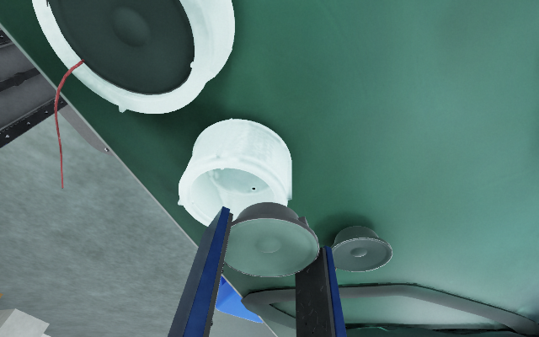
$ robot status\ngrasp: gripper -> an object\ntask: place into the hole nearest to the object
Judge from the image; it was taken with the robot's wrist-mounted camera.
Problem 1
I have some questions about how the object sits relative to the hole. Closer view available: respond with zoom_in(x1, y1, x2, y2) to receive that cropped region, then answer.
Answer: zoom_in(70, 57, 350, 337)
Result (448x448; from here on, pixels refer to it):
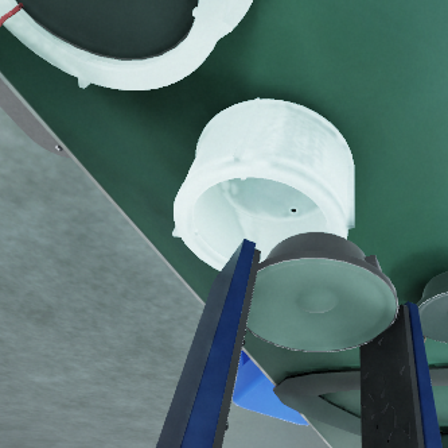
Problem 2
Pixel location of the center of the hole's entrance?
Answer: [260, 231]
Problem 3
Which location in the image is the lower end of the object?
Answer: [317, 261]
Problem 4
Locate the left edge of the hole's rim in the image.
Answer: [190, 220]
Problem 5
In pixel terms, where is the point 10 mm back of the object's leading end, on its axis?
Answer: [316, 285]
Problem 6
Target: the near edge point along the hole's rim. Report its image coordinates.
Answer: [264, 179]
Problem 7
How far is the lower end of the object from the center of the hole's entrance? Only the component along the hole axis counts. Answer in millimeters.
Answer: 7.8 mm
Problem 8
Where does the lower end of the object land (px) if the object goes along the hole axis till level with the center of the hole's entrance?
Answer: [318, 244]
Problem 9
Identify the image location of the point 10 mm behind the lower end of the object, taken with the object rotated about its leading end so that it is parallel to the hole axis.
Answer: [315, 285]
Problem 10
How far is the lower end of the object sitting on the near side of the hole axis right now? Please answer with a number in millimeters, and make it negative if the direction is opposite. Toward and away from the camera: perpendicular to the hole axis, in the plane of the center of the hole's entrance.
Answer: -2.0
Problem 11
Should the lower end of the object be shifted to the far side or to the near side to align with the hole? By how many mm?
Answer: 2.0 mm to the near side
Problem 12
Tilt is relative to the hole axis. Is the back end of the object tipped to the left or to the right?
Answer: right
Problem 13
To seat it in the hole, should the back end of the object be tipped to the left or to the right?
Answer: left
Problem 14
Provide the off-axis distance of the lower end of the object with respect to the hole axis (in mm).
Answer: 21.8
